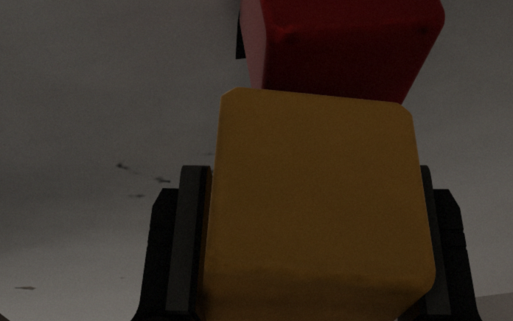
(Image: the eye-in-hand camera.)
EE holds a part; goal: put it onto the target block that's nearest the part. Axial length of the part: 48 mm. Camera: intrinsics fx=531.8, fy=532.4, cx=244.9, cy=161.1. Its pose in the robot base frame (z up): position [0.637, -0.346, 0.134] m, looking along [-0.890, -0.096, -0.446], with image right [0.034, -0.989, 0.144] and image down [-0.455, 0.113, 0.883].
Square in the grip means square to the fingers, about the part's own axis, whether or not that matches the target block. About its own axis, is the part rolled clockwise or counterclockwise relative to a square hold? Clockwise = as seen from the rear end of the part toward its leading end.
clockwise
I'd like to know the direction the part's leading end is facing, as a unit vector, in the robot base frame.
[-0.10, -0.20, -0.98]
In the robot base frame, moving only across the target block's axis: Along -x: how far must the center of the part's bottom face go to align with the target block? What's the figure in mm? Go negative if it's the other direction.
-4.4
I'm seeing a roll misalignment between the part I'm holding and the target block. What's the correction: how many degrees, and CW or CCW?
4° CCW
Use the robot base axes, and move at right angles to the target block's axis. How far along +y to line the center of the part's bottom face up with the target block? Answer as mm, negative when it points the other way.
-15.5
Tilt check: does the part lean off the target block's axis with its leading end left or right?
right
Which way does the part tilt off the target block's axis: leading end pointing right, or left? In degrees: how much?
right, 9 deg
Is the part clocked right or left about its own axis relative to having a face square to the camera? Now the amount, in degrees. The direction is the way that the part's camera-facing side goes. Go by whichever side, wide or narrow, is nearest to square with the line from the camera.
right, 11 deg
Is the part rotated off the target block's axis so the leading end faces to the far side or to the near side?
far side
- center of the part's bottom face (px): (301, 144)
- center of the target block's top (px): (343, 82)
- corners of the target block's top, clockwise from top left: (270, 36), (450, 19), (398, 116), (259, 131)
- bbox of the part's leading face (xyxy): [214, 81, 412, 192]
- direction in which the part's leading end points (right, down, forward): [0.05, -0.84, 0.54]
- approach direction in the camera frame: [-0.14, -0.88, 0.45]
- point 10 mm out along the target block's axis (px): (351, 110)
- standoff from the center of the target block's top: 16.7 mm
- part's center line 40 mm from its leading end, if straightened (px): (331, 283)
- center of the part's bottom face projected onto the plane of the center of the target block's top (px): (290, 96)
